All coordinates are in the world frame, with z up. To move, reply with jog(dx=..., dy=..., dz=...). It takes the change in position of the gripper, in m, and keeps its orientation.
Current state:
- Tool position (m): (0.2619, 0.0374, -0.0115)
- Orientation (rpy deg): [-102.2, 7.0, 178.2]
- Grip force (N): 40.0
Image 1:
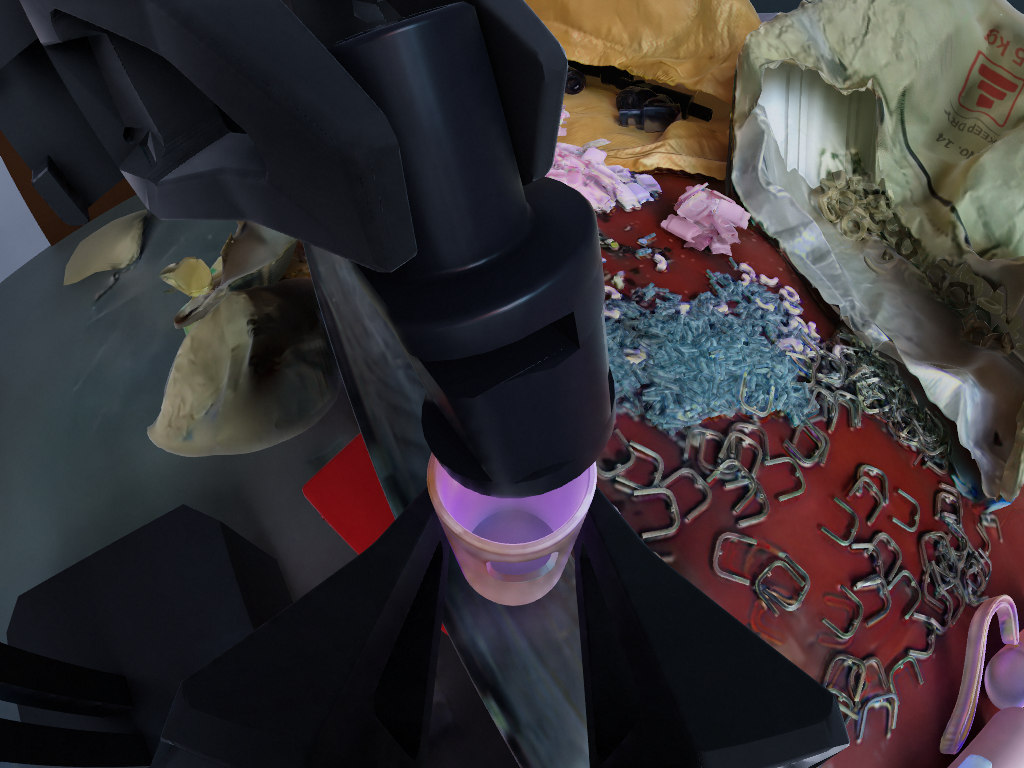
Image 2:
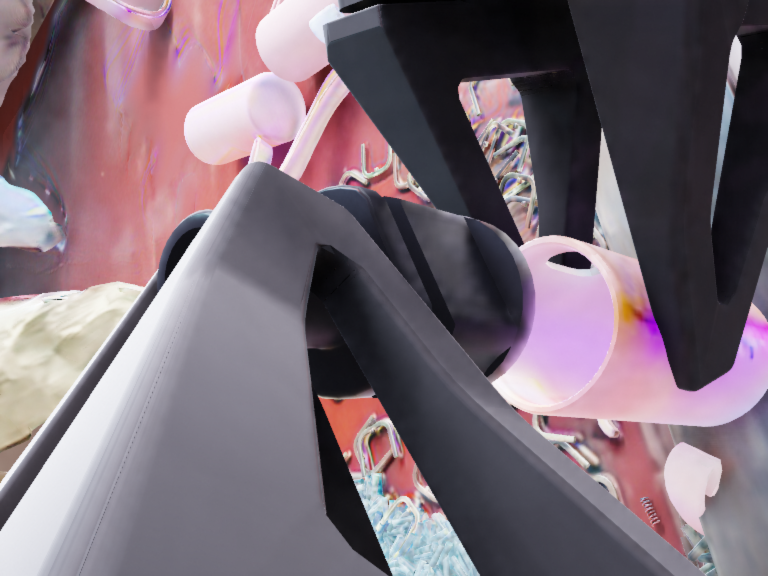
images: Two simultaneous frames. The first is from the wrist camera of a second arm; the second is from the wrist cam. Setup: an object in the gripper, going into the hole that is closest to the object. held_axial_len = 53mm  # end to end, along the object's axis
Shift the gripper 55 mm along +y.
jog(dx=0.0000, dy=0.0550, dz=0.0000)

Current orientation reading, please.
[-102.2, 7.0, 178.2]

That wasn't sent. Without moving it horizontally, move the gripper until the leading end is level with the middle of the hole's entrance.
jog(dx=0.0000, dy=0.0000, dz=-0.0191)
